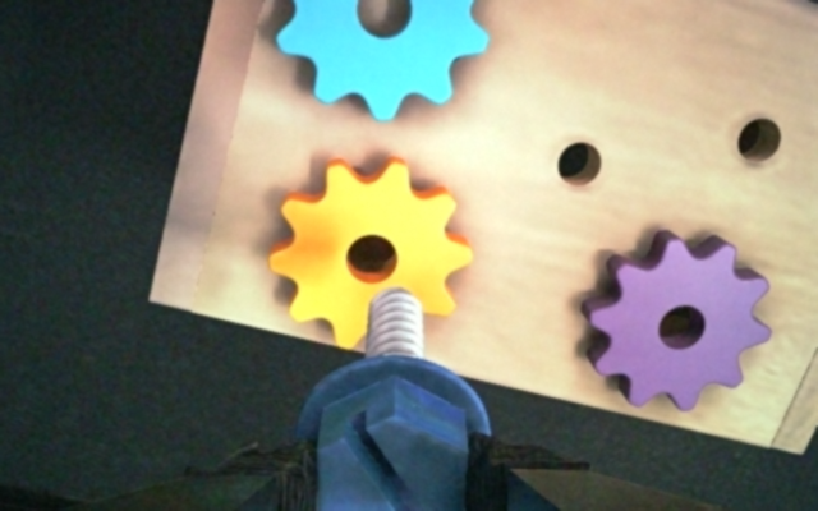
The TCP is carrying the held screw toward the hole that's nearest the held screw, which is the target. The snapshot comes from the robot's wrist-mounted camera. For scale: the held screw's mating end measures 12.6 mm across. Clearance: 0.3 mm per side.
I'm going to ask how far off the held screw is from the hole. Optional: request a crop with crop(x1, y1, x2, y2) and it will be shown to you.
crop(240, 180, 480, 420)
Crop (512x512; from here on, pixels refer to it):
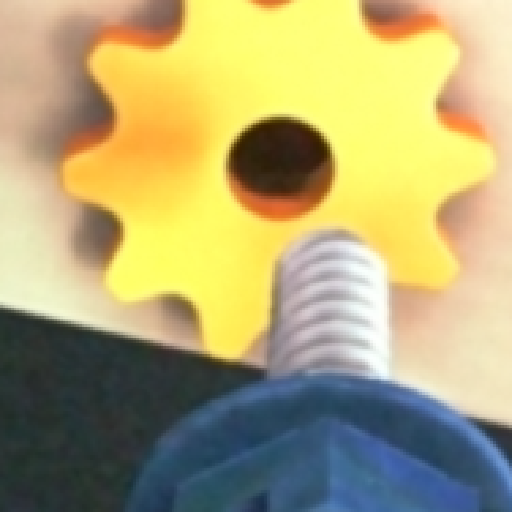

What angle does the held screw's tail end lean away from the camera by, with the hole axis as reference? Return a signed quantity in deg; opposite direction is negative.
7

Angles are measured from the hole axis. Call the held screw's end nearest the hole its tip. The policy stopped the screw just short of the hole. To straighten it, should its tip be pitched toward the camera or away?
Its tip should be pitched away from the camera.

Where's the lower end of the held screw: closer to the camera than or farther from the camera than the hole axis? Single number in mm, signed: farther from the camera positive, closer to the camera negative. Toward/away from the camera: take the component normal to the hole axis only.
2.6

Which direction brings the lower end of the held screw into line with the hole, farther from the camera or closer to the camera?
Closer

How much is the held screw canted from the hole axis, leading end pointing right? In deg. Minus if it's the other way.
6

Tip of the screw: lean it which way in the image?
Left

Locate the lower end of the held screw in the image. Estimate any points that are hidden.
[325, 270]

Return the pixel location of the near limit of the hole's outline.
[272, 117]

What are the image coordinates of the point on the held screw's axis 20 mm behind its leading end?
[322, 371]

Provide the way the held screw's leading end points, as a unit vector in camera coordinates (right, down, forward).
[-0.01, -0.43, 0.90]

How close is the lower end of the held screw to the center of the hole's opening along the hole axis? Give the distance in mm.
28.9 mm

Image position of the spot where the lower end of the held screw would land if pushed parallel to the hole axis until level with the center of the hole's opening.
[310, 185]
